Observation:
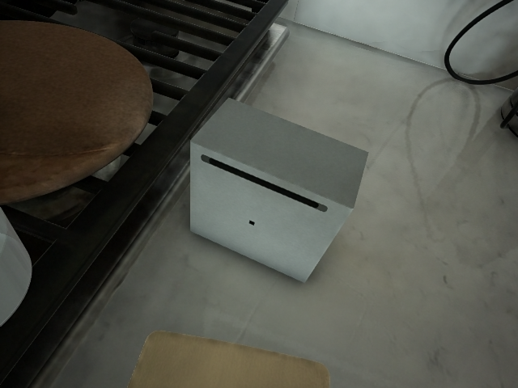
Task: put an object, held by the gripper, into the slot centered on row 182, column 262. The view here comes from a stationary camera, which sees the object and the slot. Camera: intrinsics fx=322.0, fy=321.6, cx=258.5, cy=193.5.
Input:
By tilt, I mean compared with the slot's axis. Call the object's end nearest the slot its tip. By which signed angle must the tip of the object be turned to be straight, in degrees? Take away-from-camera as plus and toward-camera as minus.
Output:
+4°

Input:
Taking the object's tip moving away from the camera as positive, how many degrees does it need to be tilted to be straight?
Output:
4°

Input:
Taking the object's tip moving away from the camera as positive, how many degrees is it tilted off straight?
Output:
-4°

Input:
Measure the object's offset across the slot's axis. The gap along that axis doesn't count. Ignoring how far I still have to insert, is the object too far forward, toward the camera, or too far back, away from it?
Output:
It's too far forward.

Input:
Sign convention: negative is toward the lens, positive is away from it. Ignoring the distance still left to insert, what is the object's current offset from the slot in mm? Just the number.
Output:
-12.6

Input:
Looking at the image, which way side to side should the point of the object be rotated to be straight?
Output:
Right

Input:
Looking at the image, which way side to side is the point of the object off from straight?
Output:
Left

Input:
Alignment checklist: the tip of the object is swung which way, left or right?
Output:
left

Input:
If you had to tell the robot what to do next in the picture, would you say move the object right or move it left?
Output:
I'd say move it left.

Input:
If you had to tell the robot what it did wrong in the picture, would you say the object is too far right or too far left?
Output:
I'd say it's too far right.
